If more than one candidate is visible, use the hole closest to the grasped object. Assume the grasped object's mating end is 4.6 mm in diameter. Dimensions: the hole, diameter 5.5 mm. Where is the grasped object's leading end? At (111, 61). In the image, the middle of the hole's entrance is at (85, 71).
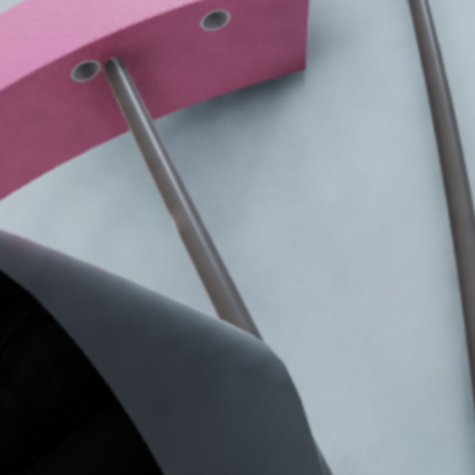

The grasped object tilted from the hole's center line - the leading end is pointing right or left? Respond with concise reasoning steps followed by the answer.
Leading end at (111, 61)
50 mm back along its center line: (194, 234)
If it were straight, that would be at (170, 238)
The difference has a component of 25.0 px right
At about 5.53 px/mm, that's 25.0 / 5.53 = 4.5 mm
Its back end leans asin(4.5 / 50) = 5° that way, so its leading end points left
So: Left

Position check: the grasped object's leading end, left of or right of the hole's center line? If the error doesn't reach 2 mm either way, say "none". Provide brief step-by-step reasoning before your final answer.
Leading end at (111, 61), hole at (85, 71)
Gap along the axis ≈ 0.8 mm
Pushed straight in, it lands at (110, 59)
Its miss has a component of 27.1 px right
Scale that way ≈ 4.84 px/mm
Offset = 27.1 / 4.84 = 5.6 mm
So: Right

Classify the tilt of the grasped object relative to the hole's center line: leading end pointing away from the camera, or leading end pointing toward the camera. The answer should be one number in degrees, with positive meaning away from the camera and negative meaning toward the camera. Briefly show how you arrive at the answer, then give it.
Leading end at (111, 61)
50 mm back along its center line: (194, 234)
If it were straight, that would be at (170, 238)
The difference has a component of 6.5 px away from the camera
At about 2.23 px/mm, that's 6.5 / 2.23 = 2.9 mm
Its back end leans asin(2.9 / 50) = 3° that way, so its leading end points toward the camera
So: -3
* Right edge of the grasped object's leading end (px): (121, 57)
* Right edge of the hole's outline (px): (98, 66)
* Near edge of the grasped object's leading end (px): (109, 55)
